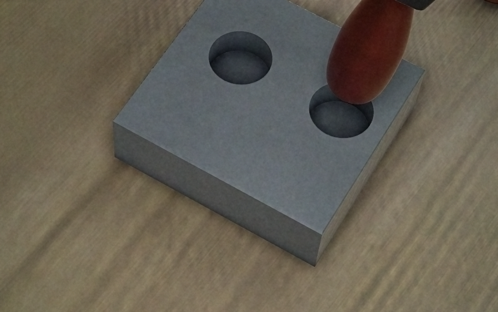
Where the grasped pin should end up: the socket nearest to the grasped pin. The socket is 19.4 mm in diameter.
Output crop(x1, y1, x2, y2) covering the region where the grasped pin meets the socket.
crop(210, 0, 420, 210)
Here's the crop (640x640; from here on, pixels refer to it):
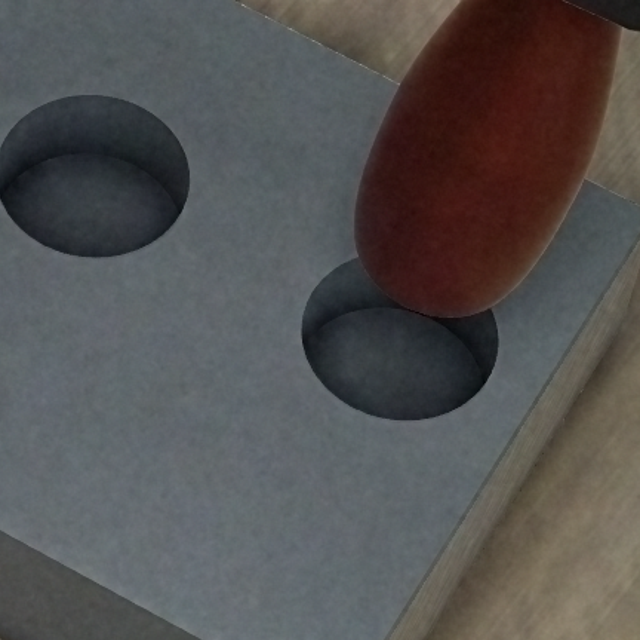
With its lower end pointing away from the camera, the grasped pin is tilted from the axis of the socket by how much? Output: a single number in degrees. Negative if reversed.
0.5
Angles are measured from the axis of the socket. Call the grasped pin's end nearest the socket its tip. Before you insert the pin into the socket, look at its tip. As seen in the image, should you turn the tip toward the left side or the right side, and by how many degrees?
The right side, 7.5 degrees
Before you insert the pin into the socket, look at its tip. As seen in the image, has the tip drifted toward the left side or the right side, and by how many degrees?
The left side, 7.5 degrees
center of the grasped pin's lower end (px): [436, 244]
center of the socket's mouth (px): [400, 335]
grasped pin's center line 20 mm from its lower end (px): [491, 133]
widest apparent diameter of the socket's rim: 198 px
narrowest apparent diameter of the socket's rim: 167 px
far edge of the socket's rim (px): [418, 253]
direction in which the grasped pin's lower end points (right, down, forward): [-0.18, 0.46, 0.87]
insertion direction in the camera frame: [-0.06, 0.50, 0.87]
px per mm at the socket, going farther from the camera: 8.6
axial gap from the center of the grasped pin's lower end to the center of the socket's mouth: 17.5 mm
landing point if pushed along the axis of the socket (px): [415, 341]
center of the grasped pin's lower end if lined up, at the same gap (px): [421, 237]
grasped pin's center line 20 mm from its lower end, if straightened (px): [463, 124]
